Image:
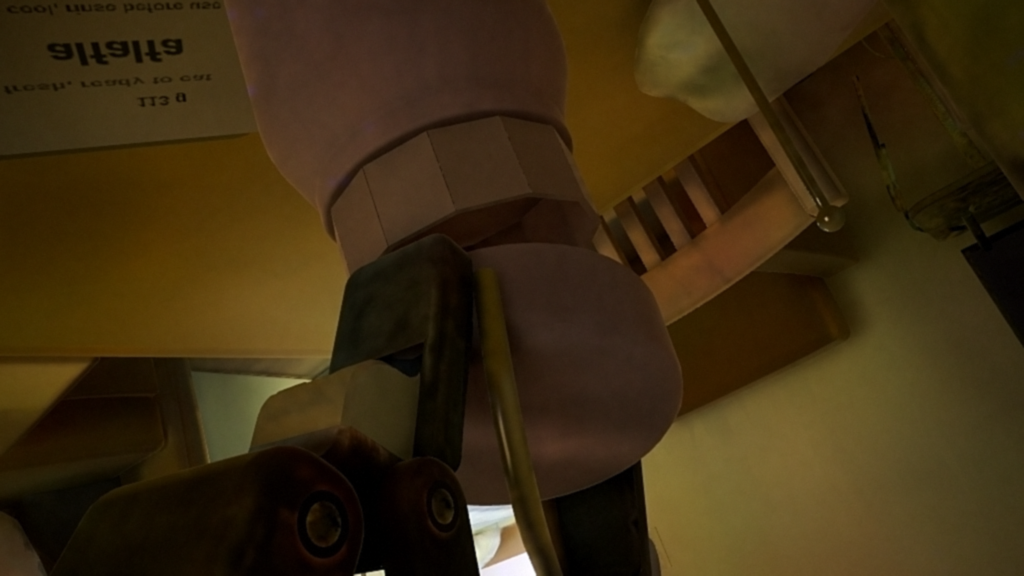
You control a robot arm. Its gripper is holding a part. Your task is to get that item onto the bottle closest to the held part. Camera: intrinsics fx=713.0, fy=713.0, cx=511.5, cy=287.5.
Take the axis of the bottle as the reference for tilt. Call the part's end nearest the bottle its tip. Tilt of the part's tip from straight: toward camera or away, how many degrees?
Away, 21°
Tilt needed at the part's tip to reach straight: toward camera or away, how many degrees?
Toward, 21°
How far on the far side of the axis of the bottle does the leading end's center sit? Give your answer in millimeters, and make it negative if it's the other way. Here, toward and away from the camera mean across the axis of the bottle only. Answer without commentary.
0.3
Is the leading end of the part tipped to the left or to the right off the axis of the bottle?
right
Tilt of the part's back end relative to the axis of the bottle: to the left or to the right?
left
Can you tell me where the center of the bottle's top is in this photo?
(480, 266)
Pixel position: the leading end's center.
(510, 349)
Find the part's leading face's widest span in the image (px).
307 px
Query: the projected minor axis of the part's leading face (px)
184 px
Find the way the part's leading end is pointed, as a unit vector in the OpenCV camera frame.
[-0.14, -0.74, 0.66]
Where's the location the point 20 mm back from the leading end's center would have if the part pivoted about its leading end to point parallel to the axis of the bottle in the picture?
(546, 446)
